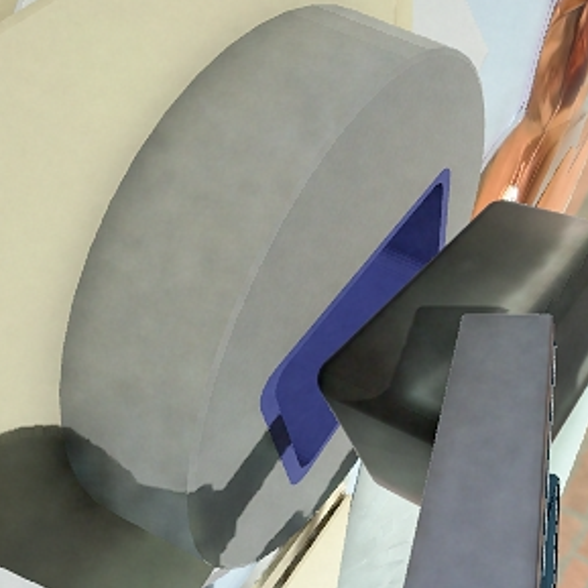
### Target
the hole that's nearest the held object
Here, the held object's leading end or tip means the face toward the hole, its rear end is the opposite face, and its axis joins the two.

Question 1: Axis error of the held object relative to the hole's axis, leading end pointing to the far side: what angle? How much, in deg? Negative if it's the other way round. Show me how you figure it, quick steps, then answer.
If it were straight, the held object would be seen about 77° from end-on
It's seen about 59° from end-on
Its rear end leans 77 - 59 = 18° to the near side, so its leading end points to the far side
Final answer: 18

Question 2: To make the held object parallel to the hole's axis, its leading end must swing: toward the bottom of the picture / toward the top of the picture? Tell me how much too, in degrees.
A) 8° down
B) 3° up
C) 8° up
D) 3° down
B

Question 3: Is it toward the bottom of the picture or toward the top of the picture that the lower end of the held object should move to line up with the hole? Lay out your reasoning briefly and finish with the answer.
Leading end at [429, 328], hole at [375, 317]
Gap along the axis ≈ 15.5 mm
Pushed straight in, it lands at [380, 305]
Its miss has a component of 13.1 px toward the top of the picture
Scale that way ≈ 3.58 px/mm
Offset = 13.1 / 3.58 = 3.7 mm
Final answer: Down
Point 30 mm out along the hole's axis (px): [471, 361]
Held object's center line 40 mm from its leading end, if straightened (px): [562, 388]
